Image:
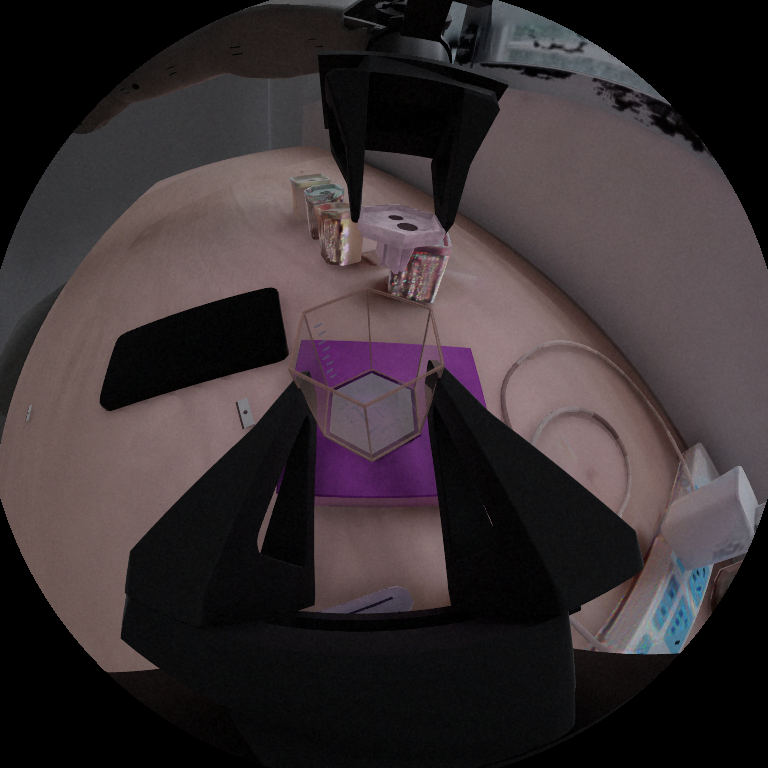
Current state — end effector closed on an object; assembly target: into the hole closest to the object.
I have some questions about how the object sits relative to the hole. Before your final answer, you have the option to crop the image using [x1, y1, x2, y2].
[250, 300, 500, 550]
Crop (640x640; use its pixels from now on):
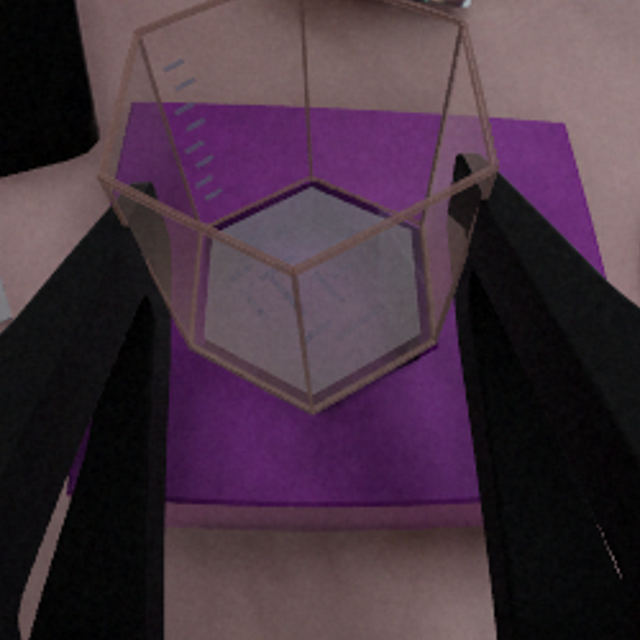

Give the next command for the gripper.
Tilt the object's rear end 6° right, pivoting on its leading end. Move the object 1.0 mm right and 3.9 mm away from the camera. Then slide it straight in.
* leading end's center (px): (311, 285)
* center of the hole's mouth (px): (318, 285)
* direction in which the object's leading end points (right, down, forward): [0.00, 0.58, 0.81]
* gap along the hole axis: 6.4 mm
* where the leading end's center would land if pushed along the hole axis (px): (309, 304)
